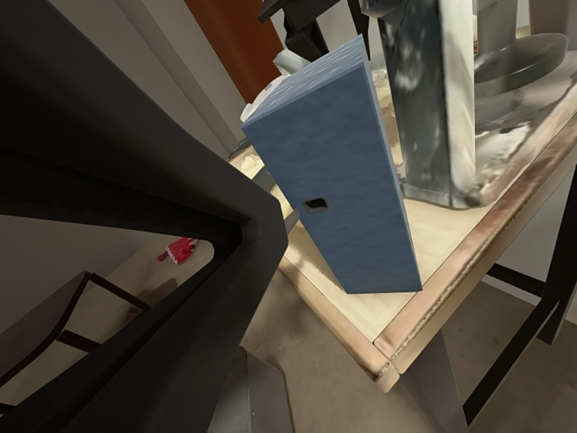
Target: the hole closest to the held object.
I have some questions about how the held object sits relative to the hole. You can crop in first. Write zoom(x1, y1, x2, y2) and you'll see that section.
zoom(250, 160, 350, 260)
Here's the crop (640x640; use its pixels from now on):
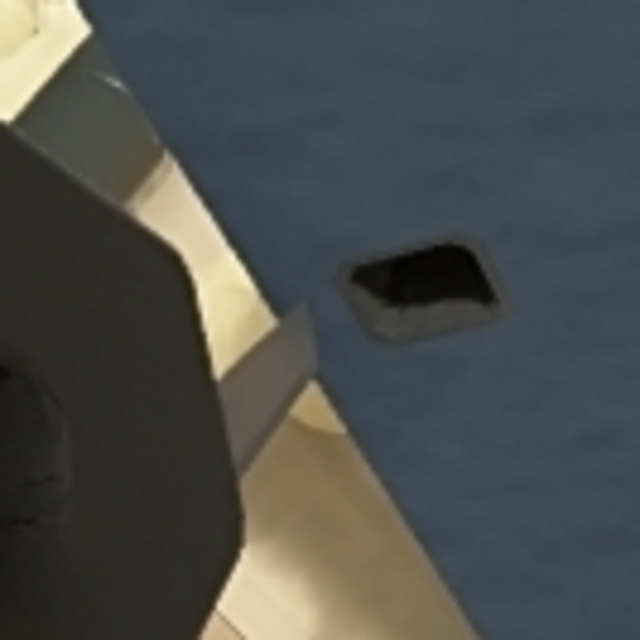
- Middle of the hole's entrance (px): [422, 292]
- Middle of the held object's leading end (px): [312, 300]
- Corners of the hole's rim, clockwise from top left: [339, 270], [466, 237], [505, 314], [382, 342]
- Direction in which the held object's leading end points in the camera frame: [0.38, -0.53, 0.76]
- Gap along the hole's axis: 0.9 mm
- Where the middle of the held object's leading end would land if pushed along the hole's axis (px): [315, 290]
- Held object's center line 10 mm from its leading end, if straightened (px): [276, 421]
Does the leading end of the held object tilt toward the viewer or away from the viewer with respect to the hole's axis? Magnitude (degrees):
Away, 8 degrees
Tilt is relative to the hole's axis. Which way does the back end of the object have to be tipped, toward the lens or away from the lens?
Away from the lens
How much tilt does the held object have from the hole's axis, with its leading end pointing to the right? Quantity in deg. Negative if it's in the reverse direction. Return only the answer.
10
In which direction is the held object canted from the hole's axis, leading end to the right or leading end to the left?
Right
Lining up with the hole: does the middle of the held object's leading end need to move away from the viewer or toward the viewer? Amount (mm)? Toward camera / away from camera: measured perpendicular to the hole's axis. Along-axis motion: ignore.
Toward, 1.9 mm
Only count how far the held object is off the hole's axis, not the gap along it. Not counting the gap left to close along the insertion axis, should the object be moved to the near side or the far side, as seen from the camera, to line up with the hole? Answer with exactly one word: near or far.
near
